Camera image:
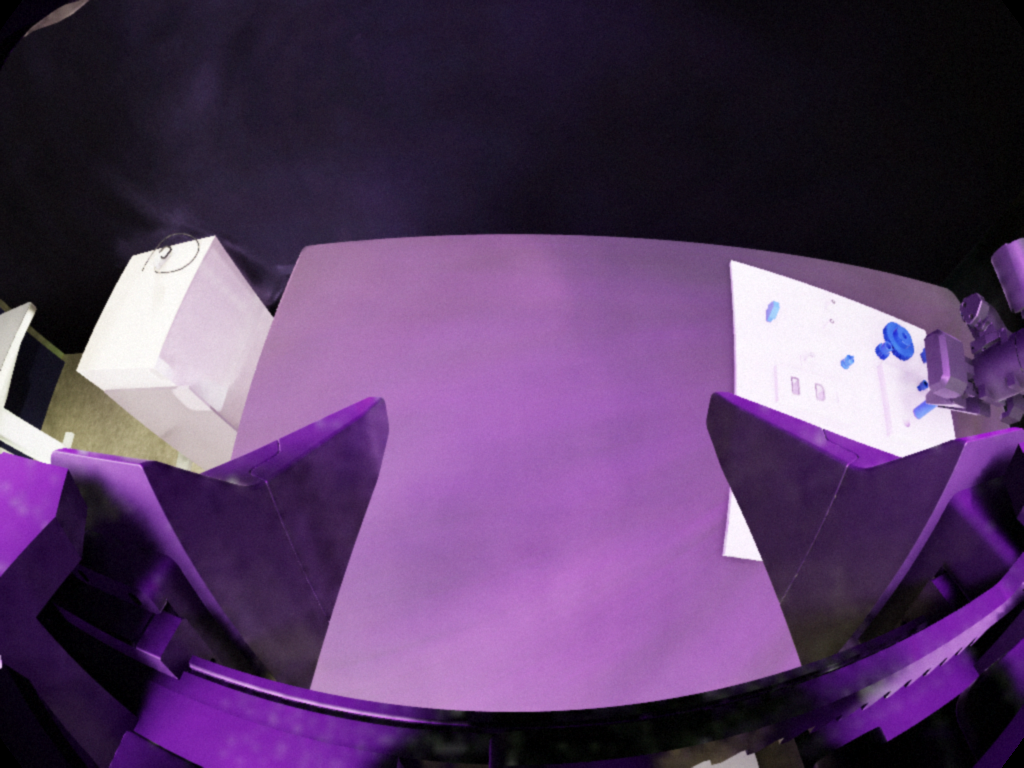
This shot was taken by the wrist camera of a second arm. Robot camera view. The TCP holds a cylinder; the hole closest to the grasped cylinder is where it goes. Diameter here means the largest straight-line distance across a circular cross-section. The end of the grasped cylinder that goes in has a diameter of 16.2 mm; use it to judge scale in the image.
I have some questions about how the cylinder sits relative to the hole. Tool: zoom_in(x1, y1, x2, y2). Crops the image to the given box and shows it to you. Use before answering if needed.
zoom_in(870, 380, 970, 480)
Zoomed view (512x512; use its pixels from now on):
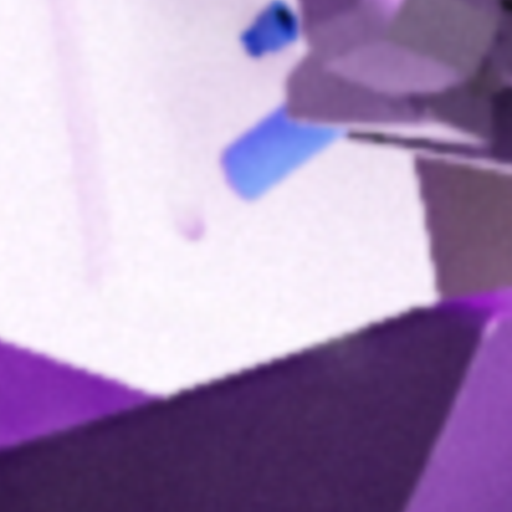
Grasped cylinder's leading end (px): (239, 174)
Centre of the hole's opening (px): (186, 209)
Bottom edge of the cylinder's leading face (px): (254, 203)
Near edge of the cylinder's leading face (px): (225, 183)
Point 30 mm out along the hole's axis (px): (261, 158)
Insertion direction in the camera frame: [0.03, 0.46, 0.89]
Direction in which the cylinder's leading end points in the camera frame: [0.00, 0.51, 0.86]
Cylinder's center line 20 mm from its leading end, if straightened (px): (291, 139)
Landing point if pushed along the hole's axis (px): (182, 212)
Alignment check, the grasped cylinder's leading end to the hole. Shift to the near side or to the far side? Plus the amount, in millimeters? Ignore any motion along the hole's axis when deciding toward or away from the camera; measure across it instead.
Hard to tell from this view: probably between 3.0 mm to the near side and 7.0 mm to the far side. A closer look or another angle would help.
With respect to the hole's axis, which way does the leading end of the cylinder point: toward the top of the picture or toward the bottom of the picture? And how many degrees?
Down, 2°
